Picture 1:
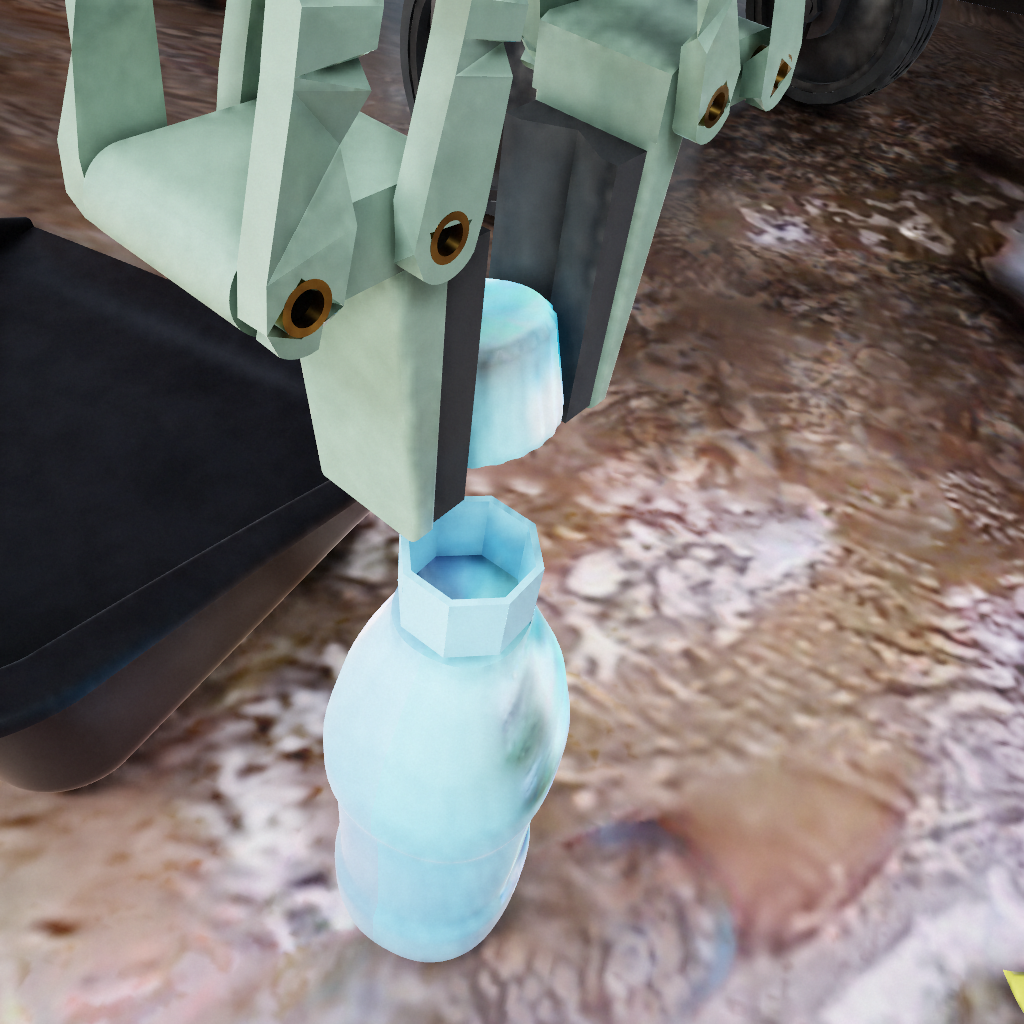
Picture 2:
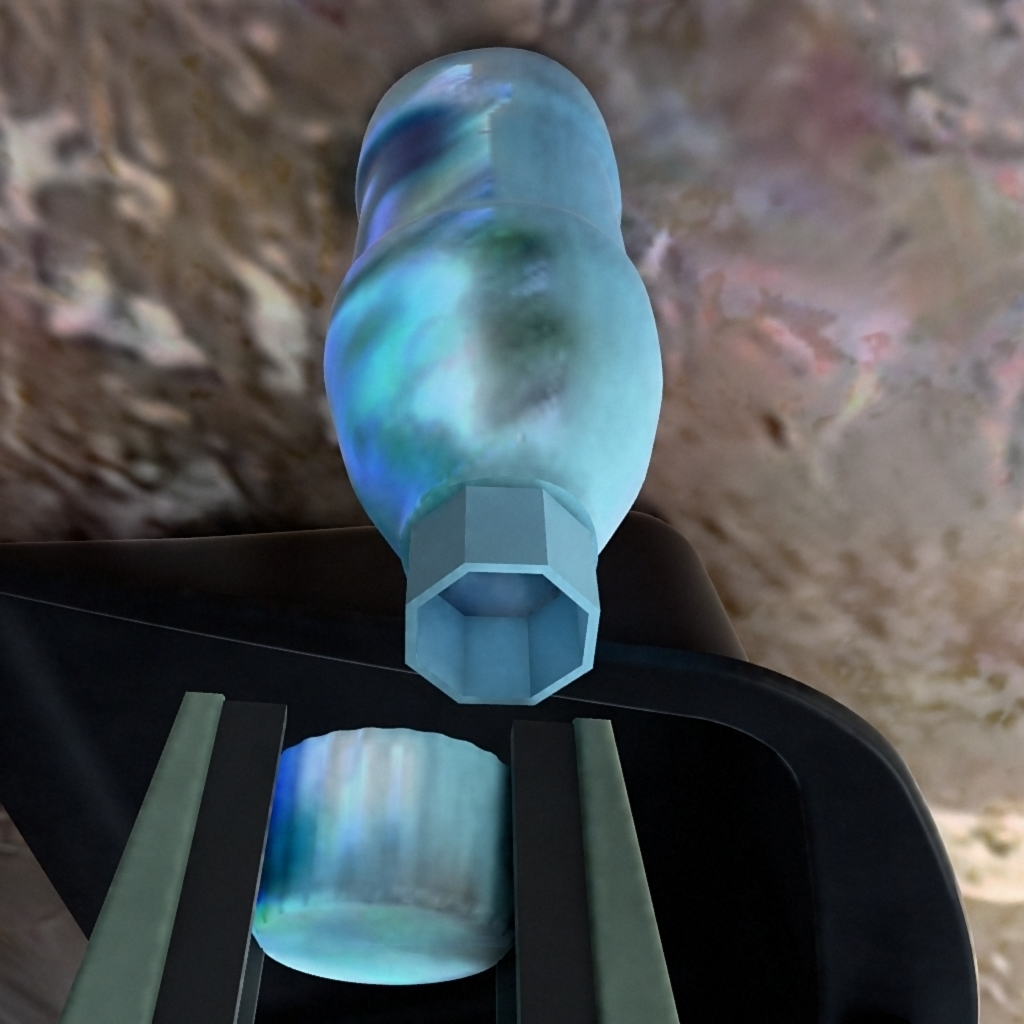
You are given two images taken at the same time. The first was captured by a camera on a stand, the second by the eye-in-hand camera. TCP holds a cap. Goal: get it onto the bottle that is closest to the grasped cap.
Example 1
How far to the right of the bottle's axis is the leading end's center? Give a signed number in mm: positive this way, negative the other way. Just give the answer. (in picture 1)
-2.6
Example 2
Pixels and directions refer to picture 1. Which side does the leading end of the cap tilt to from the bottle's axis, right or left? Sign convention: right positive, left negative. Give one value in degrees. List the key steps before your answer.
Leading end at (474, 417)
10 mm back along its center line: (468, 367)
If it were straight, that would be at (479, 373)
The difference has a component of 12.1 px left
At about 5.92 px/mm, that's 12.1 / 5.92 = 2.0 mm
Its back end leans asin(2.0 / 10) = 12° that way, so its leading end points right
=> 12
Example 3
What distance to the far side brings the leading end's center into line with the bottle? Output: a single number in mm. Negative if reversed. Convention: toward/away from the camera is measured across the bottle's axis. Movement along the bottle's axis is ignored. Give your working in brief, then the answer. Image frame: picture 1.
Picture 1: leading end at (474, 417), bottle at (471, 547)
Picture 2: leading end at (393, 787), bottle at (500, 637)
Let g be the gap along the axis, d the offset away from picture 1's camera, and s the offset to the right in picture 1
s ≈ -2.6 mm
In picture 1 it looks 23.0 mm out along the axis: 0.63 g + 0.77 d + 0.01 s = 23.0
In picture 2 it looks -13.7 mm across the axis (right is positive): -0.87 d - 0.5 s = -13.7
Solving: g = 15.5 mm, d = 17.2 mm
=> -17.2
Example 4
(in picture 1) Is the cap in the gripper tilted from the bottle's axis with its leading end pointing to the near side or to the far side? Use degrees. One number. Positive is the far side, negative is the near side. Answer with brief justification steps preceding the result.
If it were straight, the cap would be seen about 48° from end-on
It's seen about 58° from end-on
Its back end leans 58 - 48 = 10° to the far side, so its leading end points to the near side
=> -10
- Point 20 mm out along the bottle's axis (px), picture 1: (482, 469)
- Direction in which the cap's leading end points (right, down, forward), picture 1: [0.07, 0.78, 0.63]
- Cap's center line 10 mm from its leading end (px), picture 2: (387, 864)
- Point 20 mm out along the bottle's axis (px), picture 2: (502, 755)
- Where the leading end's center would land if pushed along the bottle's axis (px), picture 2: (400, 698)
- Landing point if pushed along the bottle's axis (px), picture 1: (467, 476)
